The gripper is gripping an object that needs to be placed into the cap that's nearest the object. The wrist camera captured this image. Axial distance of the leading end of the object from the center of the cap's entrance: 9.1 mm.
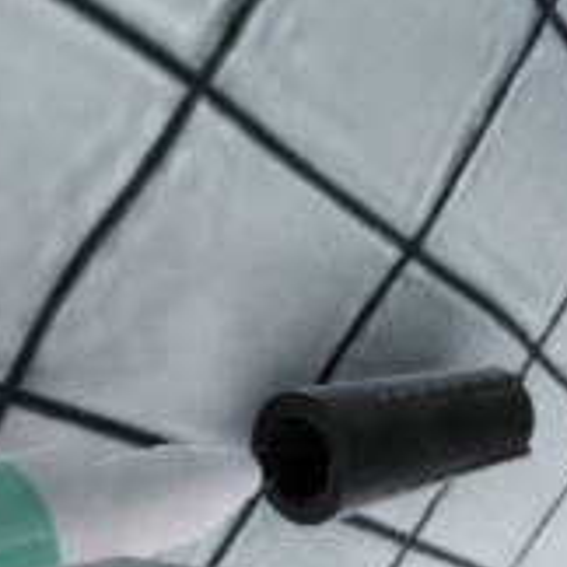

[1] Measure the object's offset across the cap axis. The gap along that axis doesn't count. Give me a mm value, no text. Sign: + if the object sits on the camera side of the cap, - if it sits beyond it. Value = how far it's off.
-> 4.0
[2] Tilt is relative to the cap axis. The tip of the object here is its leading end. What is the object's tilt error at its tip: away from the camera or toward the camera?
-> The tip is off by 2.8° away from the camera.
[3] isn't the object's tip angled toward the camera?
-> no
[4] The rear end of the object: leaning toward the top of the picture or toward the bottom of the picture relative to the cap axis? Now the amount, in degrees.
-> Down, 2.3°
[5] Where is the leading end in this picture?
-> [264, 466]
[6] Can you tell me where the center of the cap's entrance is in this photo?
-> [297, 459]
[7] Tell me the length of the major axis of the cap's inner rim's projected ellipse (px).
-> 89 px
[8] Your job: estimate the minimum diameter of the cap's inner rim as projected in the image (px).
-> 62 px
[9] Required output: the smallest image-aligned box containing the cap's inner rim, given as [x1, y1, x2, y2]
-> [265, 415, 329, 503]
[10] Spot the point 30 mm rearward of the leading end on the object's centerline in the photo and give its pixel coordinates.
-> [47, 532]
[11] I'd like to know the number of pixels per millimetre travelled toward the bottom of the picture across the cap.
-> 8.8
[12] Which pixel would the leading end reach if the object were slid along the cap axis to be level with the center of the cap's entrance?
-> [321, 453]
